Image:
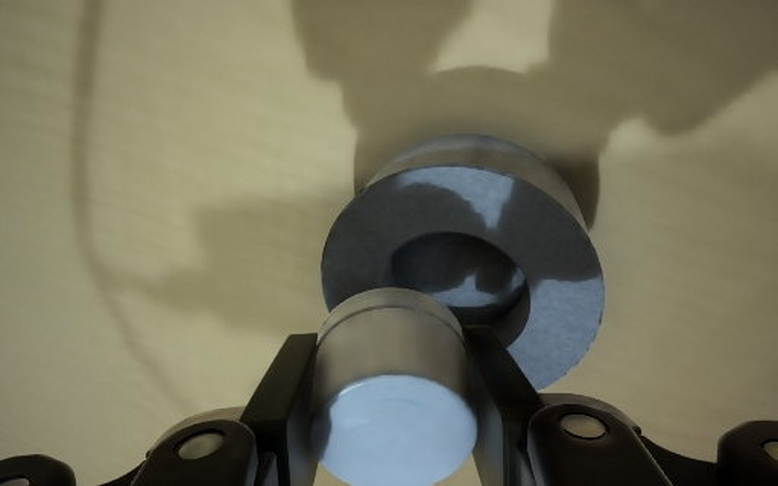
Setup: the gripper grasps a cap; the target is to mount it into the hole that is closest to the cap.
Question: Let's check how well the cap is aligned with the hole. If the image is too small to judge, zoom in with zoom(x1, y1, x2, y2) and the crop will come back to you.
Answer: zoom(250, 106, 630, 486)
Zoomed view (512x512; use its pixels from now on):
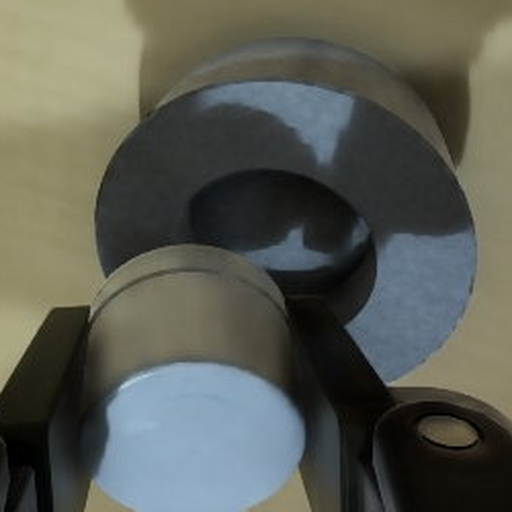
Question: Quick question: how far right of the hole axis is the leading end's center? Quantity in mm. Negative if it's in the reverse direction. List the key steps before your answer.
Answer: Leading end at [188, 328], hole at [269, 262]
Gap along the axis ≈ 13.2 mm
Pushed straight in, it lands at [206, 281]
Its miss has a component of 54.1 px left
Scale that way ≈ 5.61 px/mm
Offset = 54.1 / 5.61 = 9.6 mm
Answer: -9.6
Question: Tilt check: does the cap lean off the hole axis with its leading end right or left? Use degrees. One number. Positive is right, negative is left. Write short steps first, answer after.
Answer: Leading end at [188, 328]
20 mm back along its center line: [191, 428]
If it were straight, that would be at [151, 426]
The difference has a component of 39.8 px right
At about 7.57 px/mm, that's 39.8 / 7.57 = 5.3 mm
Its back end leans asin(5.3 / 20) = 15° that way, so its leading end points left
Answer: -15
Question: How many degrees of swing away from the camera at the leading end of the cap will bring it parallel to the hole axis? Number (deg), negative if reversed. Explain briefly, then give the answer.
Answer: If it were straight, the cap would be seen about 43° from end-on
It's seen about 40° from end-on
Its back end leans 43 - 40 = 3° towards the camera, so its leading end points away from the camera
Answer: -3
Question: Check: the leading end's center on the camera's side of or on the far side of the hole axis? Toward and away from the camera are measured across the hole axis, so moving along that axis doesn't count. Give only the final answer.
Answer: Far side
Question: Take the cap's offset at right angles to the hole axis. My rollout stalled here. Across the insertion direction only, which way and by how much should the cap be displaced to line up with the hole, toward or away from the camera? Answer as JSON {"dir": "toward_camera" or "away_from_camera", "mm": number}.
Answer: {"dir": "toward_camera", "mm": 8.3}
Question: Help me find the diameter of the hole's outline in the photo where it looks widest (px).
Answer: 209 px
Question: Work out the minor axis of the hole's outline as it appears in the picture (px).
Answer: 172 px
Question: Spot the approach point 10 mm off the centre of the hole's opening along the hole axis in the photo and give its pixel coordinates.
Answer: [261, 297]
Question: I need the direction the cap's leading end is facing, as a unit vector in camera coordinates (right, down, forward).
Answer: [-0.02, -0.43, 0.90]
